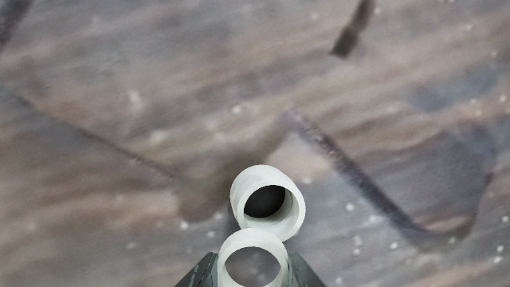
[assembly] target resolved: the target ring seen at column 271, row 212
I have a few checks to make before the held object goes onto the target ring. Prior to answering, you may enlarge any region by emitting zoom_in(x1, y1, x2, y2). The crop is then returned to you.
zoom_in(130, 107, 310, 287)
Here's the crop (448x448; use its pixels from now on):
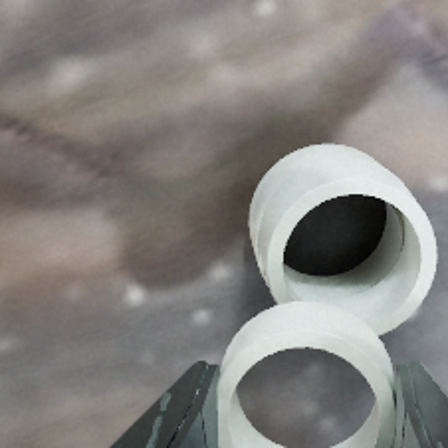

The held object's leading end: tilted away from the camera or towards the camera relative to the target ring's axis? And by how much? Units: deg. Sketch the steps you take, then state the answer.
Leading end at (306, 384)
10 mm back along its center line: (303, 418)
If it were straight, that would be at (318, 423)
The difference has a component of 9.2 px towards the camera
At about 8.0 px/mm, that's 9.2 / 8.0 = 1.2 mm
Its back end leans asin(1.2 / 10) = 7° that way, so its leading end points away from the camera
Answer: away, 7°

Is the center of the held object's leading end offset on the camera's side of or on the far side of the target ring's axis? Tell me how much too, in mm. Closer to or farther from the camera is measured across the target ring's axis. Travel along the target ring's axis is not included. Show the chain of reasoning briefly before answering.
Leading end at (306, 384), target ring at (352, 261)
Gap along the axis ≈ 3.2 mm
Pushed straight on, it lands at (303, 372)
Its miss has a component of 86.0 px away from the camera
Scale that way ≈ 7.54 px/mm
Offset = 86.0 / 7.54 = 11.4 mm
Answer: far side, 11.4 mm

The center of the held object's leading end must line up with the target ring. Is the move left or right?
right

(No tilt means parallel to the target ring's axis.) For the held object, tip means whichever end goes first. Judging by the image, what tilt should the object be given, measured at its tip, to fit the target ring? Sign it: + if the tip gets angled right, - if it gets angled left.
-8°

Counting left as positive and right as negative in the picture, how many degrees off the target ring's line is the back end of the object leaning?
8°

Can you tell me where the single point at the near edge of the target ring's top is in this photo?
(323, 183)

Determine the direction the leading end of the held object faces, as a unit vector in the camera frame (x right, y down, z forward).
[0.03, -0.16, 0.99]
